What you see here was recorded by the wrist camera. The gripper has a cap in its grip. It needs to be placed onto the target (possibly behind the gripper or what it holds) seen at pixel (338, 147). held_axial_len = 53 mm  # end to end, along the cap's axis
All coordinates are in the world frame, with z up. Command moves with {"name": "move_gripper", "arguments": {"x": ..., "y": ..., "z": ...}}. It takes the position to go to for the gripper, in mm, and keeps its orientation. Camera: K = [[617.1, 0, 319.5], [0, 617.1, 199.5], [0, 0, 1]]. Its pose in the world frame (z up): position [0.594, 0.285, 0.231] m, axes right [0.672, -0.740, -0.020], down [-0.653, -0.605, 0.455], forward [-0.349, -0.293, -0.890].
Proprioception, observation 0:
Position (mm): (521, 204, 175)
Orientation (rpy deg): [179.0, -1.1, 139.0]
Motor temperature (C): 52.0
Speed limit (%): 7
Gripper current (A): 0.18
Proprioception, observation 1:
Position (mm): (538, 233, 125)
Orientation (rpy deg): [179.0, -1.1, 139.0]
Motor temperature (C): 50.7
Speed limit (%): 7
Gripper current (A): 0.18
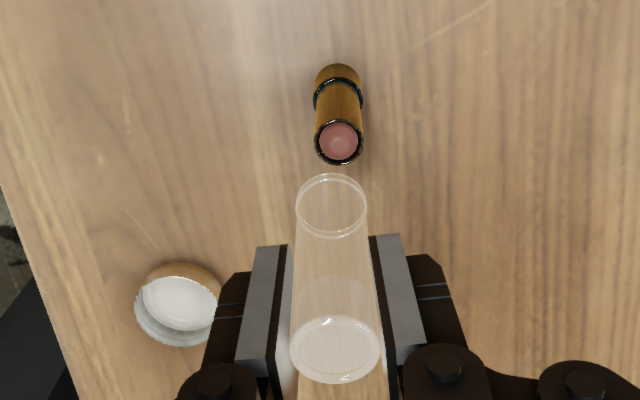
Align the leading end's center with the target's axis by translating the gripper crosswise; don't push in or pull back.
{"name": "move_gripper", "arguments": {"x": 543, "y": 234, "z": 125}}
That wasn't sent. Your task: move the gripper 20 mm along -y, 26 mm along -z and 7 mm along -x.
{"name": "move_gripper", "arguments": {"x": 531, "y": 213, "z": 99}}
